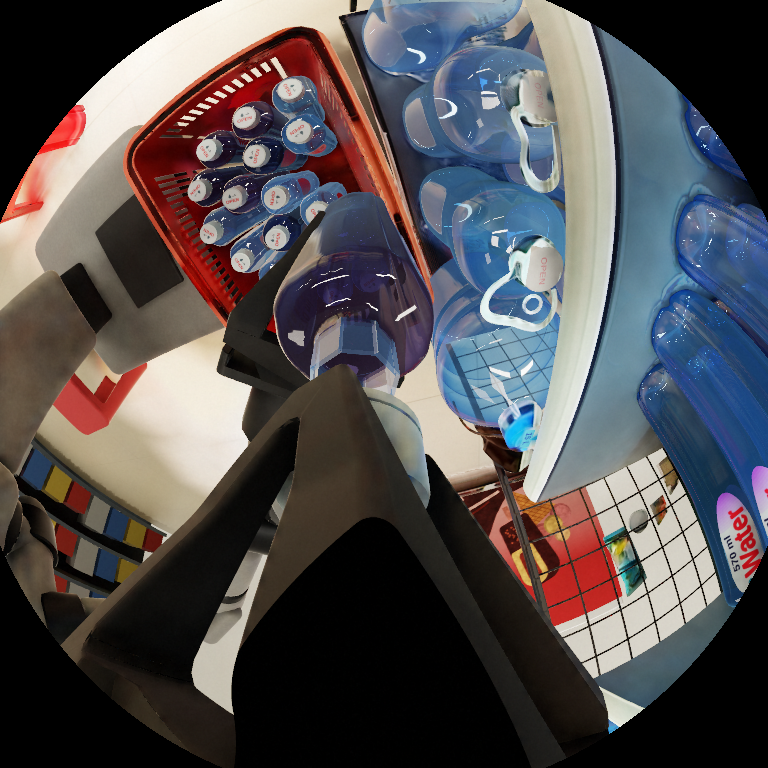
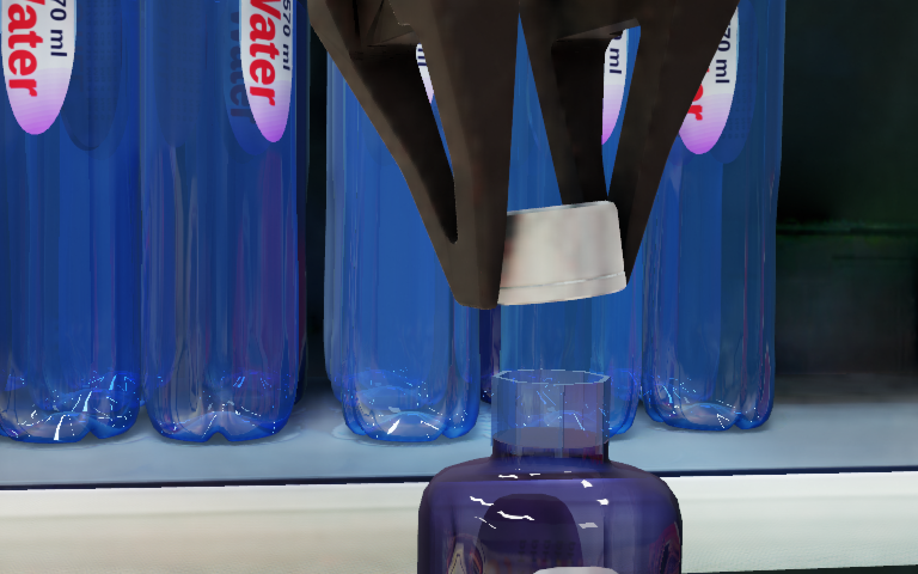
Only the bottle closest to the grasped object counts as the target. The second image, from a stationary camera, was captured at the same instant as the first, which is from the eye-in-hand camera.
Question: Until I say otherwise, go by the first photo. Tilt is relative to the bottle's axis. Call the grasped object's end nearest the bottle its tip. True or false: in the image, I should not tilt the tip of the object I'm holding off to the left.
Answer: False

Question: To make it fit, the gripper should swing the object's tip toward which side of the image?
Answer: Left

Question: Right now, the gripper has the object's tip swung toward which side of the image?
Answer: Right

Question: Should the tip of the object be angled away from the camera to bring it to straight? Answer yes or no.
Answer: no
